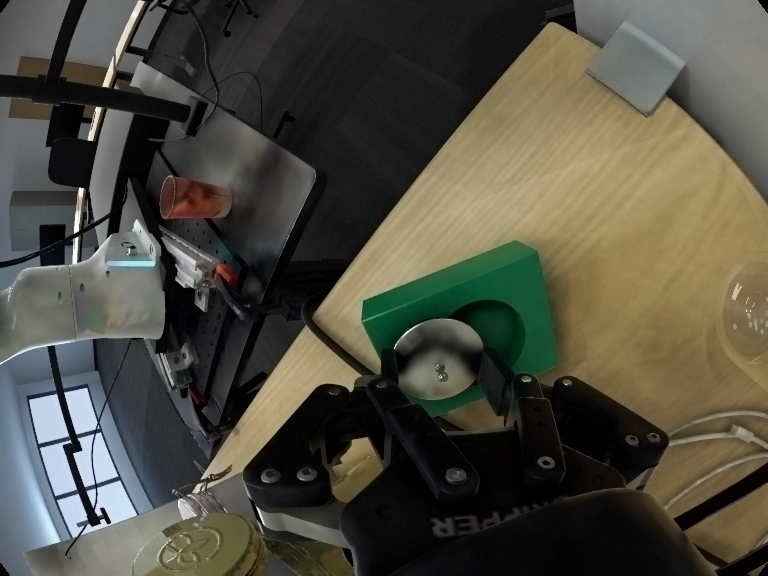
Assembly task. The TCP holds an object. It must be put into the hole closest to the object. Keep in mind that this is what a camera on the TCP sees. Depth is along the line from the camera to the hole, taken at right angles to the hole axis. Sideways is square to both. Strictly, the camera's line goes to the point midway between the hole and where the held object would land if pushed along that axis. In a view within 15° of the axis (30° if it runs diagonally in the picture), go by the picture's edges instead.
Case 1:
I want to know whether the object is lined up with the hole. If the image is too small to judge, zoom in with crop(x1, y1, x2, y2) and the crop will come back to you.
crop(310, 240, 600, 530)
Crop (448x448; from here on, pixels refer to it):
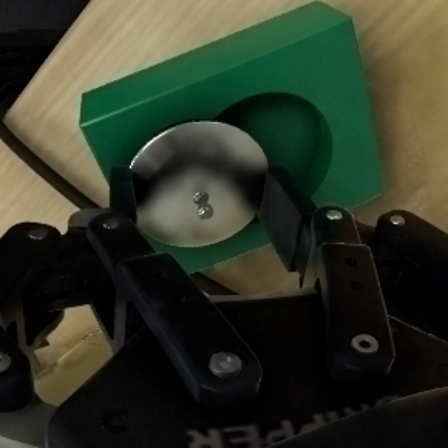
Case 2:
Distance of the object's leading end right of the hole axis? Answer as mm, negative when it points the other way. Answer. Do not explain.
-25.0
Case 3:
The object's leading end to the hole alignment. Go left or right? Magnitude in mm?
Right, 25.0 mm
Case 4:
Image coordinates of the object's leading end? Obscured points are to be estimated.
(194, 177)
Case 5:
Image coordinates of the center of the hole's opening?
(265, 162)
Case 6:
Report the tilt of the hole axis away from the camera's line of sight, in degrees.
34°
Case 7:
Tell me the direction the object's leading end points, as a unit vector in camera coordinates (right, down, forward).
[-0.02, -0.32, 0.95]
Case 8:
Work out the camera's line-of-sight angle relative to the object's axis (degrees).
32°
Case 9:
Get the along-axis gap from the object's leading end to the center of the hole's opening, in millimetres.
0.7 mm
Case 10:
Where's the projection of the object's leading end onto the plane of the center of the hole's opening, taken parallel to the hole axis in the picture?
(194, 176)
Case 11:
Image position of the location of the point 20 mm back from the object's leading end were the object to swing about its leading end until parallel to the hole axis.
(205, 208)
